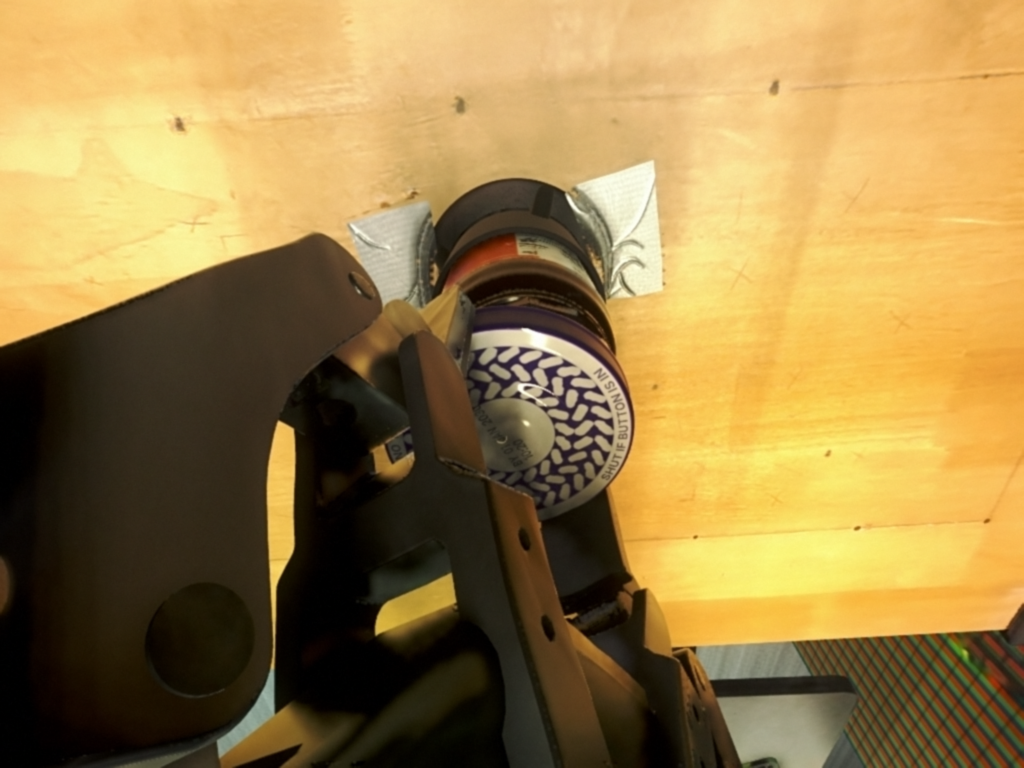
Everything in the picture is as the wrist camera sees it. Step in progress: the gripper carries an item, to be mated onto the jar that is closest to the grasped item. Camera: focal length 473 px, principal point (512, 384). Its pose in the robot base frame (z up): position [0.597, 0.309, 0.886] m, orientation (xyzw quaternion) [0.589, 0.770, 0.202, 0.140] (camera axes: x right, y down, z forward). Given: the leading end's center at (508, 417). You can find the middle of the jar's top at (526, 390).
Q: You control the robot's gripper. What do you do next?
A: Tilt the item's back end 4° toward the viewer, pivoting on its leading end. Move the item 5.8 mm to the right and 6.6 mm away from the viewer. Then guide it straight on.
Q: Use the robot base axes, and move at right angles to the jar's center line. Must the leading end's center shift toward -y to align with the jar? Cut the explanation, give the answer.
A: No
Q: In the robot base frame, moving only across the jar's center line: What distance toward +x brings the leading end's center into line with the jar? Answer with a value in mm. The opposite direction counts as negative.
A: 4.3
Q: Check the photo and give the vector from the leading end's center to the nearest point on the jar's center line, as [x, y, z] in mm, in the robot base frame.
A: [4.3, 7.6, 0.0]
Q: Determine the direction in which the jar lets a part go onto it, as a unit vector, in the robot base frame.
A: [0.00, 0.00, -1.00]
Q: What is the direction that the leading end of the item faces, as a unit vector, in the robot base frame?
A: [-0.07, 0.00, -1.00]
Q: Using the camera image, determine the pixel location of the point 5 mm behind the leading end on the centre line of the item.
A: (508, 428)
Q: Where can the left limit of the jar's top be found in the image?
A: (435, 396)
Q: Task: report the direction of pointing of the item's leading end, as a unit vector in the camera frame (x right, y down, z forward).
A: [0.00, -0.53, 0.85]
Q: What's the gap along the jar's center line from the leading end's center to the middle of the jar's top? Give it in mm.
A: 26.1 mm
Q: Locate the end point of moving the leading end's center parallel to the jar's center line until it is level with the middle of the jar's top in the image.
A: (507, 373)
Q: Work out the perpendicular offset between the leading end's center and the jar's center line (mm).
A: 8.8 mm
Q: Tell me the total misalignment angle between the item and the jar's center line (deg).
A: 4°
